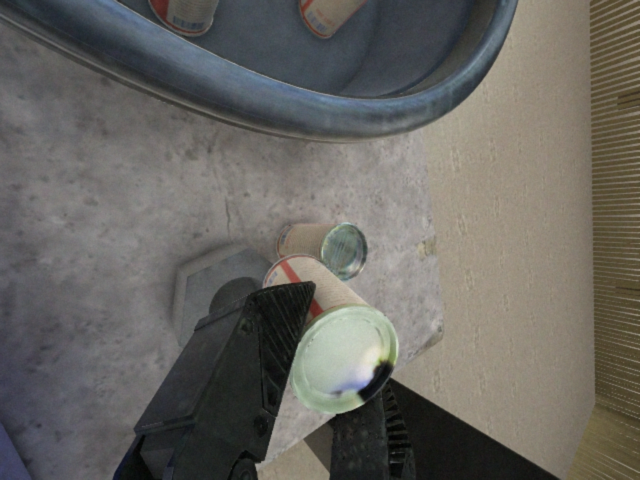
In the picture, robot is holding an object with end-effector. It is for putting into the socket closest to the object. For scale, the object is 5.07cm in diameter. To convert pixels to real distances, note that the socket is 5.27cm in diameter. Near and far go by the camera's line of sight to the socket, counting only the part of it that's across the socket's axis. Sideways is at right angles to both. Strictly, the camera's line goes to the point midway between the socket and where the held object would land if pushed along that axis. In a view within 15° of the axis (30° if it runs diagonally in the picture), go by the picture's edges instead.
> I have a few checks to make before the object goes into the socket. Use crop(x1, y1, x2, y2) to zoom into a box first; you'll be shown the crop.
crop(180, 140, 520, 480)
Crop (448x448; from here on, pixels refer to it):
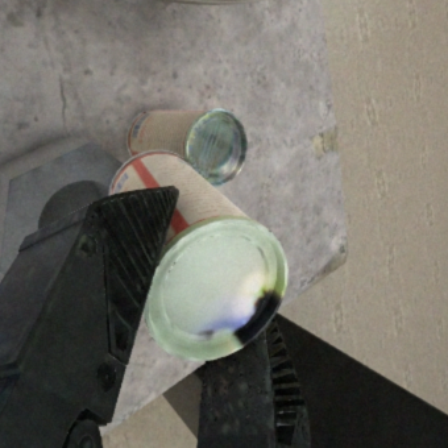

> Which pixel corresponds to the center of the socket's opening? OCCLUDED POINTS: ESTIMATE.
[83, 222]

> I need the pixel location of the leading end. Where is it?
[155, 194]

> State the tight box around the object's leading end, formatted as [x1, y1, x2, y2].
[108, 149, 198, 237]

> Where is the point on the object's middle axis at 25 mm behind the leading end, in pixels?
[167, 212]

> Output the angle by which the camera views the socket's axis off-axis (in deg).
25°

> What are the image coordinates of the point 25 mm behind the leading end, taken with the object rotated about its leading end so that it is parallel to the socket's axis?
[179, 204]

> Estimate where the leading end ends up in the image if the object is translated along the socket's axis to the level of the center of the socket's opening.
[122, 181]

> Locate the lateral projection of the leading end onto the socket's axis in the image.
[110, 245]

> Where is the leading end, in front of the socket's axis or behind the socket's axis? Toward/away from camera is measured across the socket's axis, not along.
behind

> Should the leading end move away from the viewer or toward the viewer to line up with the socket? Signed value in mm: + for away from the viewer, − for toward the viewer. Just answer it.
-8.1

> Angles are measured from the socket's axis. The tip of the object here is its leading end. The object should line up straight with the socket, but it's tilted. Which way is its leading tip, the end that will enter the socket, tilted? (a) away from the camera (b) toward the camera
a

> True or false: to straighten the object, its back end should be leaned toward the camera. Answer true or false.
false

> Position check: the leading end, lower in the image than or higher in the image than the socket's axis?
higher

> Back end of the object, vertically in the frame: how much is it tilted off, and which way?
15°, down
